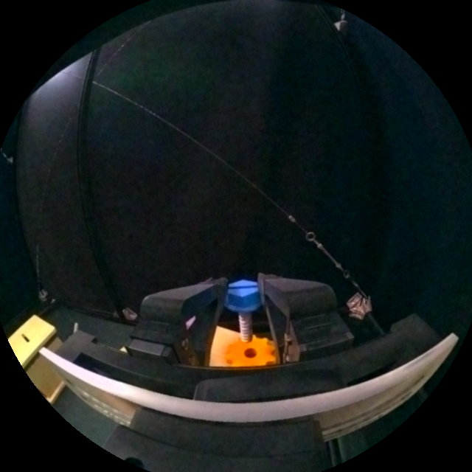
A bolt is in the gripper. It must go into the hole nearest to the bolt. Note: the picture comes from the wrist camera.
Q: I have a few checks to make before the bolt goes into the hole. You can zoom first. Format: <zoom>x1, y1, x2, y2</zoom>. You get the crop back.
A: <zoom>190, 280, 290, 380</zoom>
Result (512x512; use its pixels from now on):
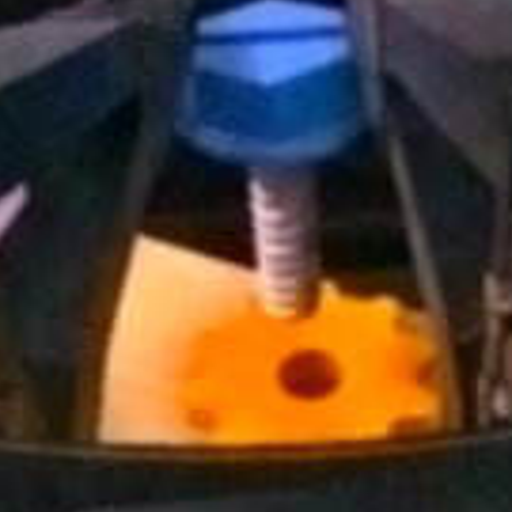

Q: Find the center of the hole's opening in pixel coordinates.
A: (310, 373)

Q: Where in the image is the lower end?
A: (292, 302)

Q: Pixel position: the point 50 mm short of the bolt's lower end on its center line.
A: (276, 85)

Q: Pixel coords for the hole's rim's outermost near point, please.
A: (313, 399)

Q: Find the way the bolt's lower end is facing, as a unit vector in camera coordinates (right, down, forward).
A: [0.08, 0.98, 0.20]

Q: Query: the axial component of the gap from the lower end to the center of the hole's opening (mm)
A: 25 mm

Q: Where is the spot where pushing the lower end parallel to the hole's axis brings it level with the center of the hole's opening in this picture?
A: (301, 374)

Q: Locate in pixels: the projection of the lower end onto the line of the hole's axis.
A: (302, 301)

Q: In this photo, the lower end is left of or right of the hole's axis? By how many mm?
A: left, 2 mm

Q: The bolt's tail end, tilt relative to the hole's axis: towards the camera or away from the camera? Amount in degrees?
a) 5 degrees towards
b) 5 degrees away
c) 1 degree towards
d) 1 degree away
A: b

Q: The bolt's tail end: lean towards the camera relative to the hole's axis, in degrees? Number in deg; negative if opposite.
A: -5

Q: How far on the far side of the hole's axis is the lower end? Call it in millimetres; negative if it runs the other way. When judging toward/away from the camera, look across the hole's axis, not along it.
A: 0
